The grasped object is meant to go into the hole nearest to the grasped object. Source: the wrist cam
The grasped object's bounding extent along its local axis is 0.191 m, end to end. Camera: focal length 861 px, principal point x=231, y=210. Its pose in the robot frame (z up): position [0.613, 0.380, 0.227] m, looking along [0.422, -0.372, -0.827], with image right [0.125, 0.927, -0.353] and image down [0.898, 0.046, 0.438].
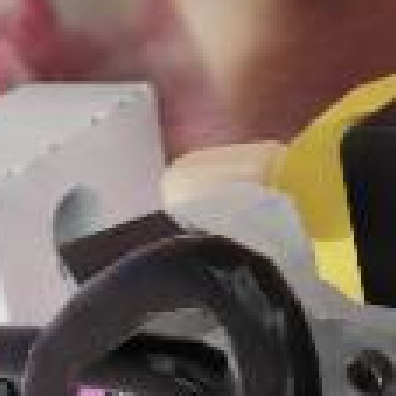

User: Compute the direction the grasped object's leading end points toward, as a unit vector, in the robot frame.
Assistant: [0.10, -0.98, -0.19]
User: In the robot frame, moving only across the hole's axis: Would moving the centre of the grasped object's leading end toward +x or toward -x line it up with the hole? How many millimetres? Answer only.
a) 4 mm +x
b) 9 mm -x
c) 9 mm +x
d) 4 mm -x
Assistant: a
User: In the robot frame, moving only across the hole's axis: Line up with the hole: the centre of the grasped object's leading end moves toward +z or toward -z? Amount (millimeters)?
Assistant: +z, 22 mm
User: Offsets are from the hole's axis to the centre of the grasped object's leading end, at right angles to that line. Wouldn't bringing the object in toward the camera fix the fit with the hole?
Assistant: Yes
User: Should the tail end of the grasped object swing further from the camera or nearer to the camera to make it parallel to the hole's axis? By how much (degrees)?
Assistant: further, 12°
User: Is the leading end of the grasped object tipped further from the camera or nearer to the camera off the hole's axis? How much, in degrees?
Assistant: further, 12°
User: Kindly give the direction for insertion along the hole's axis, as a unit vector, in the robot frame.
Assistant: [0.00, -1.00, 0.00]
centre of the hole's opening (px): x=80, y=238
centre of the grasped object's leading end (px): x=180, y=192
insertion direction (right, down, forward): [-0.93, -0.05, 0.37]
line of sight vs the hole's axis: 58°
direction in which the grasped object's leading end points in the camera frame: [-0.83, -0.04, 0.56]
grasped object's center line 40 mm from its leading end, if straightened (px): x=320, y=198
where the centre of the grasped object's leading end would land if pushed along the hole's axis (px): x=115, y=189
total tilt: 12°
